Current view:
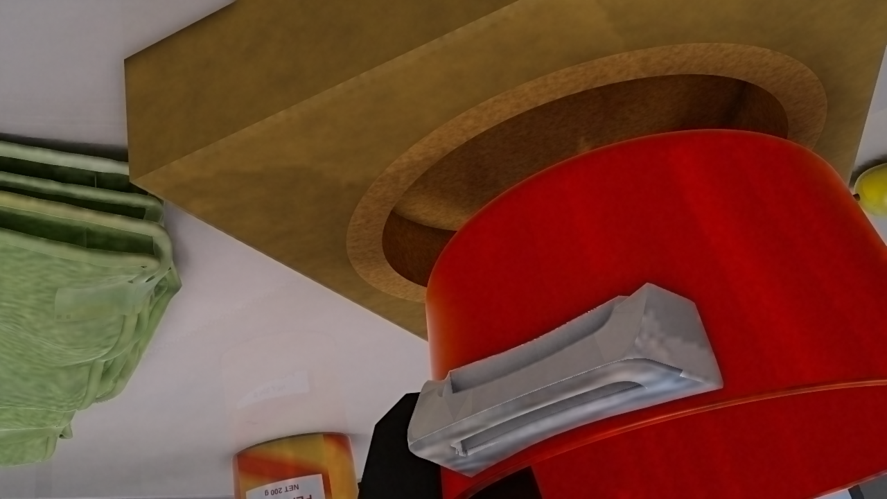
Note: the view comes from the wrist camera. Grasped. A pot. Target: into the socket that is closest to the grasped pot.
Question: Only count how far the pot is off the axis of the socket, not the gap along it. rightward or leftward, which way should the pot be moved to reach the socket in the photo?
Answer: leftward
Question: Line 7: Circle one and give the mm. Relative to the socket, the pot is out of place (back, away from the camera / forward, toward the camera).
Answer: Forward, toward the camera, 1 mm
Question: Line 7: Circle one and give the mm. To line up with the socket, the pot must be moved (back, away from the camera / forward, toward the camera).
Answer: Back, away from the camera, 1 mm
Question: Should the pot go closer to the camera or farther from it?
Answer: Farther
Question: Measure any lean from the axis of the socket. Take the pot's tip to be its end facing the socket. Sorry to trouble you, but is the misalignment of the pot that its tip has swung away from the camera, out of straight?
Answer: Yes
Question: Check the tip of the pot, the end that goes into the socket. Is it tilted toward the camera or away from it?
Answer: Away from it
